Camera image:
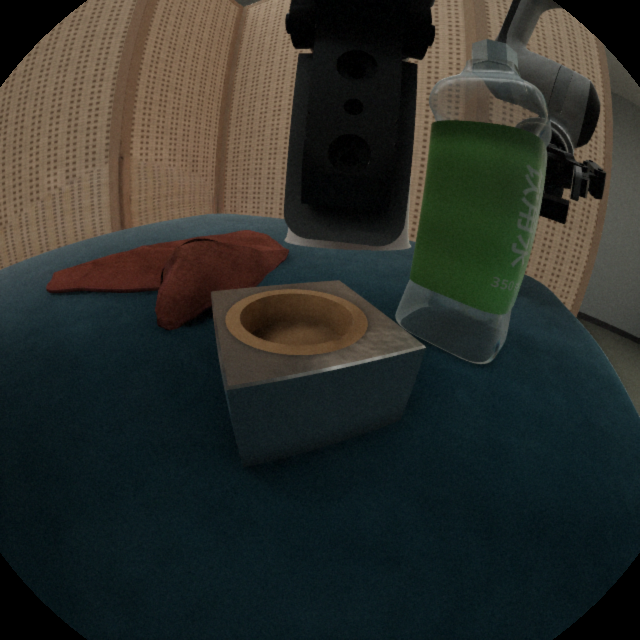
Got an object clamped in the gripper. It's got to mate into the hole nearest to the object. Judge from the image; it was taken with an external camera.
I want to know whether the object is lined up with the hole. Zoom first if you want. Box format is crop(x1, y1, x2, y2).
crop(150, 140, 460, 450)
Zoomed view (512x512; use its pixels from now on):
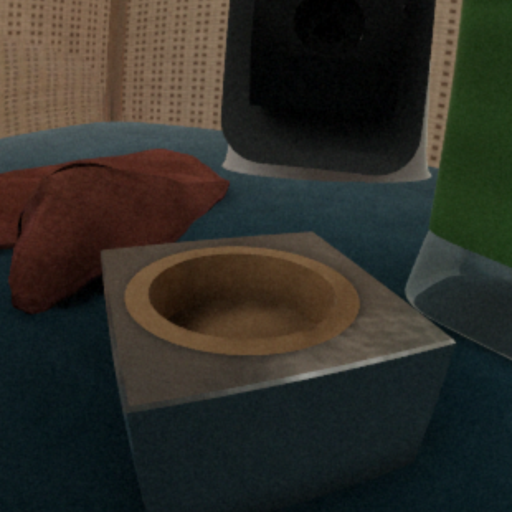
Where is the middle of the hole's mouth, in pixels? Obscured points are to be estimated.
(242, 288)
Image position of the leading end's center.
(327, 165)
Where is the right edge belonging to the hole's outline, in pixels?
(336, 296)
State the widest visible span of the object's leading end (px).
209 px
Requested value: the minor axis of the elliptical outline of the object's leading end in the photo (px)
26 px
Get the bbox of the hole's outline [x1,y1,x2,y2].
[148, 253, 336, 339]
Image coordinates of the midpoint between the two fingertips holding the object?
(324, 107)
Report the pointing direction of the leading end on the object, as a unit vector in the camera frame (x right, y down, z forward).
[-0.02, 0.91, 0.41]
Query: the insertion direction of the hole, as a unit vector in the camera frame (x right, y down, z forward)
[-0.08, 0.88, 0.46]
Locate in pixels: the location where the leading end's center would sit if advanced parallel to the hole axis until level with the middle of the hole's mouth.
(311, 297)
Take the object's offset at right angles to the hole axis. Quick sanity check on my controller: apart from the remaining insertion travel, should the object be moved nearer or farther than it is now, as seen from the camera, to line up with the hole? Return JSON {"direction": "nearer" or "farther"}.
{"direction": "farther"}
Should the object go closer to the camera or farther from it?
Farther
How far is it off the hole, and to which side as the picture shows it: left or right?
12.4 mm to the right
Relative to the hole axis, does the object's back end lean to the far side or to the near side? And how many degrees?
Far side, 3.4°
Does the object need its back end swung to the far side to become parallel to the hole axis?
No
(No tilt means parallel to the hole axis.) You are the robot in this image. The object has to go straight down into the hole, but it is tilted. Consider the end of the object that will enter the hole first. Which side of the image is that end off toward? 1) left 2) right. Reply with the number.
2
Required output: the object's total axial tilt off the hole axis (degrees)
4.9°
